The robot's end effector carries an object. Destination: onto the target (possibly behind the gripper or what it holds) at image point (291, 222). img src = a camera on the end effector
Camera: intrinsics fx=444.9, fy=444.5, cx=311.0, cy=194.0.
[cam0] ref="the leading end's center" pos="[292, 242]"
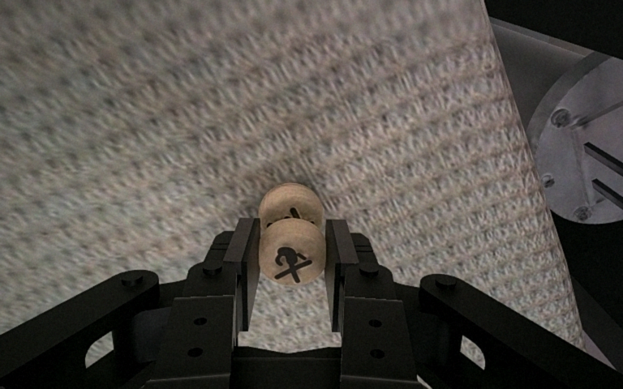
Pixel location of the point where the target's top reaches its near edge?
[288, 195]

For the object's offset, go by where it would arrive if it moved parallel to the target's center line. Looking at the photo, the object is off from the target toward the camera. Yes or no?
No

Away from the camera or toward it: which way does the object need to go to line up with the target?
toward

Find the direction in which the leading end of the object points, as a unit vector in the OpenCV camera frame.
[-0.02, -0.54, 0.84]

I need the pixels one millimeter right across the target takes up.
2.6

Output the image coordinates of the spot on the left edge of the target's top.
[260, 226]

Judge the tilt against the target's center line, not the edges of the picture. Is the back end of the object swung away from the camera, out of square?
Yes

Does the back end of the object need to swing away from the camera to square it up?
No

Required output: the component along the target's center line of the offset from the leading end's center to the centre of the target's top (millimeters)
8.3 mm

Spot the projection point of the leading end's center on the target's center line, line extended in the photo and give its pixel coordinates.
[293, 235]

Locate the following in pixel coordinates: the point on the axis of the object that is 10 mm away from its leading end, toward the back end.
[292, 261]

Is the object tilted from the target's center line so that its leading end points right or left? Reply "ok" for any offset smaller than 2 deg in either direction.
right

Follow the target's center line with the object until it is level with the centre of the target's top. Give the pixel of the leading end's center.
[291, 230]
